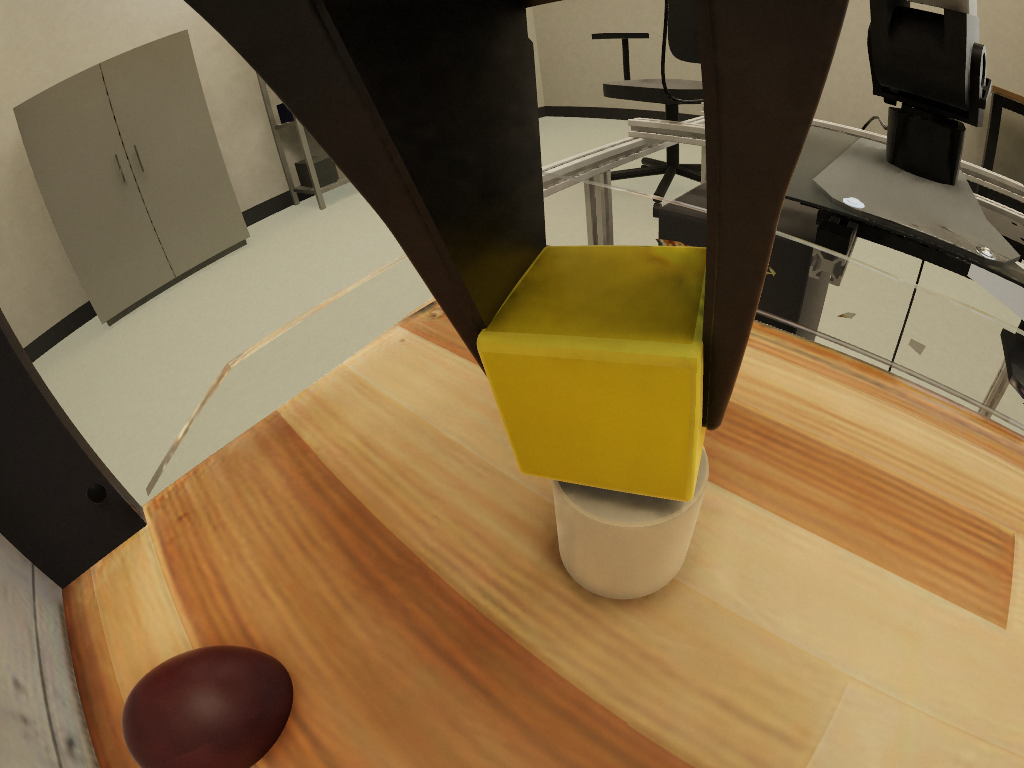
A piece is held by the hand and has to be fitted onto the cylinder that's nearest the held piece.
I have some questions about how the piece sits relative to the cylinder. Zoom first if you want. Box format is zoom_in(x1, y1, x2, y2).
zoom_in(370, 230, 830, 690)
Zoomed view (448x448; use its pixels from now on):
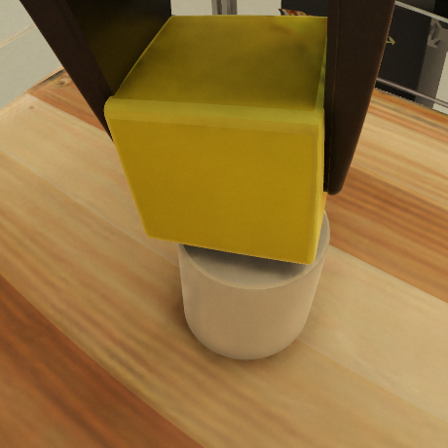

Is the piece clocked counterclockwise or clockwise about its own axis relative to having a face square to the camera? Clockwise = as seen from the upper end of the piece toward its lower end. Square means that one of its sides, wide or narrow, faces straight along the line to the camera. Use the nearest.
clockwise

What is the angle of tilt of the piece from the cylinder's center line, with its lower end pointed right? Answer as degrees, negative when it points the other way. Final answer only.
6

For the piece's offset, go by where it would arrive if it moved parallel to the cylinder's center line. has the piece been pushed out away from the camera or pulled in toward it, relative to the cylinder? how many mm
pushed out away from the camera, 3.7 mm

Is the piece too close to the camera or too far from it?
Too far

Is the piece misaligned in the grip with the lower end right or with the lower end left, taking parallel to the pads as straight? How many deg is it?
0 deg

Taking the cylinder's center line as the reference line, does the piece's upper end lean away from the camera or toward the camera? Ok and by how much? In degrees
toward, 2 deg

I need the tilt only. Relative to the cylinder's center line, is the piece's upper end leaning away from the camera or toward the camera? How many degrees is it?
toward, 2 deg
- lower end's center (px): [247, 191]
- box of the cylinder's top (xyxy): [176, 169, 331, 287]
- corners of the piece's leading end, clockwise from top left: [197, 133], [334, 146], [313, 269], [145, 240]
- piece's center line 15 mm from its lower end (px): [240, 127]
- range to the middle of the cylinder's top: 8.6 cm
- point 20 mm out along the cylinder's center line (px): [258, 136]
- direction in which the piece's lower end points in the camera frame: [0.23, 0.74, 0.63]
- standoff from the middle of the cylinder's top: 4.0 mm
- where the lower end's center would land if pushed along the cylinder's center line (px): [246, 206]
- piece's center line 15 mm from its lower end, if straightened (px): [249, 126]
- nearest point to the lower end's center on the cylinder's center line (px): [254, 206]
